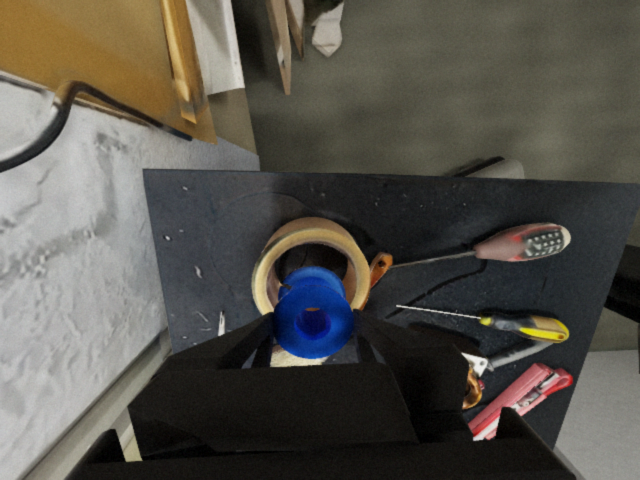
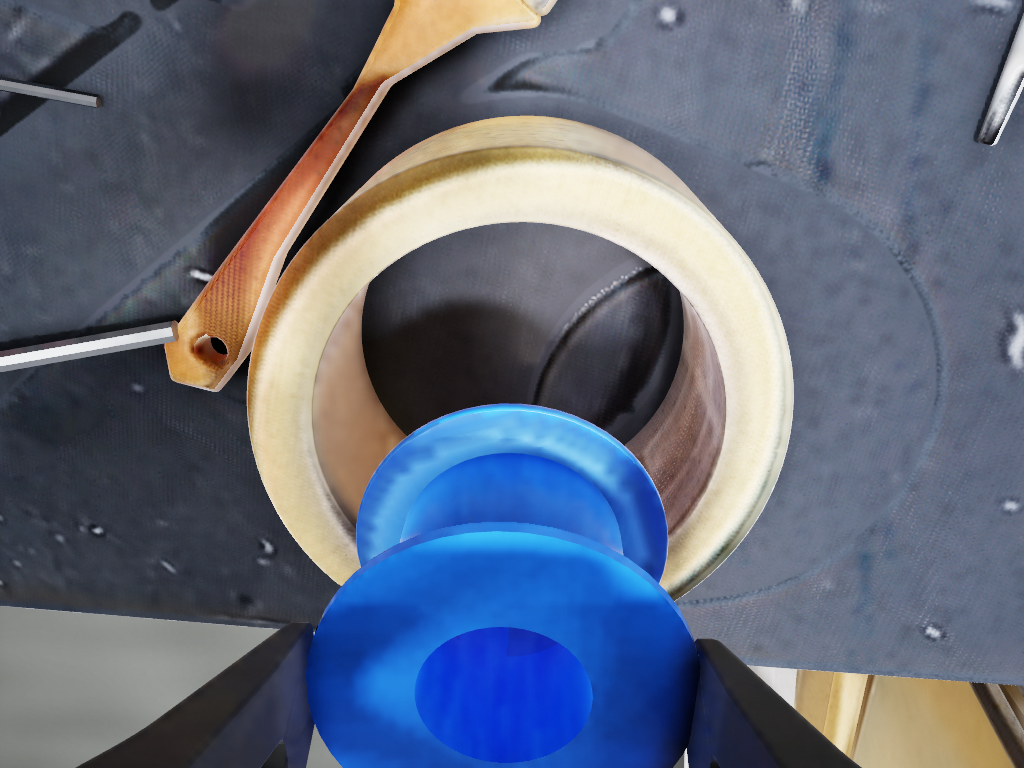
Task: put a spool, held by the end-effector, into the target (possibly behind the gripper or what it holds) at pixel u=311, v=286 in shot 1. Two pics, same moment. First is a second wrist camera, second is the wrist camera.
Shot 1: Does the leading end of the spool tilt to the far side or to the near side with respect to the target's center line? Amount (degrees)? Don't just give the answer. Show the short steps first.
If it were straight, the spool would be seen about 30° from end-on
It's seen about 28° from end-on
Its rear end leans 30 - 28 = 2° to the near side, so its leading end points to the far side
Final answer: 2° to the far side

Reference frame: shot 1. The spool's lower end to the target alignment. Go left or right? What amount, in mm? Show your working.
Leading end at (312, 297), target at (311, 286)
Gap along the axis ≈ 29.0 mm
Pushed straight in, it lands at (311, 280)
Its miss has a component of 0.4 px right
Scale that way ≈ 1.15 px/mm
Offset = 0.4 / 1.15 = 0.3 mm
Final answer: 0.3 mm left

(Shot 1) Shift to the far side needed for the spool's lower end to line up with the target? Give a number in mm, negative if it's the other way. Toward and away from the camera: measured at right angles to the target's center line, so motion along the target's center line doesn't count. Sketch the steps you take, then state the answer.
Shot 1: leading end at (312, 297), target at (311, 286)
Shot 2: leading end at (511, 541), target at (519, 429)
Let g be the gap along the axis, d the offset away from shot 1's camera, and s the offset to the right in shot 1
s ≈ 0.4 mm
In shot 1 it looks 7.8 mm out along the axis: 0.46 g + 0.89 d = 7.8
In shot 2 it looks 18.3 mm out along the axis: 0.44 g - 0.9 d - 0.01 s = 18.3
Solving: g = 28.9 mm, d = -6.2 mm
Final answer: +6.2
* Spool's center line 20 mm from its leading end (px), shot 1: (312, 311)
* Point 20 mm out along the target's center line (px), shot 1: (311, 298)
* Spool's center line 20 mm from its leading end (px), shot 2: (508, 623)
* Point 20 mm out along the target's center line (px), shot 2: (517, 481)
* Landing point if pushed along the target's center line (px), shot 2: (515, 458)
